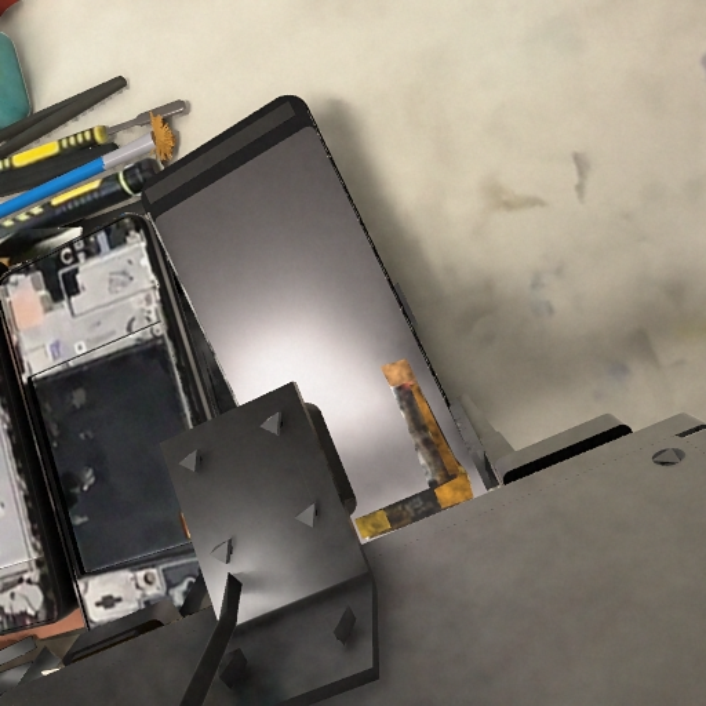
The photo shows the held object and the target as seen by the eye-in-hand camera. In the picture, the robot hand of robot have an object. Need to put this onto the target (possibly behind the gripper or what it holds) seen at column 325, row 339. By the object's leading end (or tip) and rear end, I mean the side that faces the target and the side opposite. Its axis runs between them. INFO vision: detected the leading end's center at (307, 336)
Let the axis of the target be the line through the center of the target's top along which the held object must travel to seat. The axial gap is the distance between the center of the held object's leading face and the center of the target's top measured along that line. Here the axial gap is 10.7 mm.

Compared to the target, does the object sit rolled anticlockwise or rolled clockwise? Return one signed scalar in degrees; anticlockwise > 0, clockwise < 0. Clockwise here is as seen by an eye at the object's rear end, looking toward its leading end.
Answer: -1

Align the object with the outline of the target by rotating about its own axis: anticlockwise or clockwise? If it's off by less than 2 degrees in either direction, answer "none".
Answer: none

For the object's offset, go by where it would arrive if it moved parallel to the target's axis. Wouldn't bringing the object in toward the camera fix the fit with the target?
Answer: Yes

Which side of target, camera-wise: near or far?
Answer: Far.

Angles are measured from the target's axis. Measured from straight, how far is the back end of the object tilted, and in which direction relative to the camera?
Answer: 3°, toward the camera

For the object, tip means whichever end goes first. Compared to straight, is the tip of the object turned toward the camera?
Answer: No
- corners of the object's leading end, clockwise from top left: (137, 188), (298, 86), (496, 501), (315, 570)
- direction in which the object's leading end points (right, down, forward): [0.21, -0.08, 0.97]
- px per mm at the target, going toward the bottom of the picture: 2.6
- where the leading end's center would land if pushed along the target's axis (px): (317, 338)
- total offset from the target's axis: 4 mm
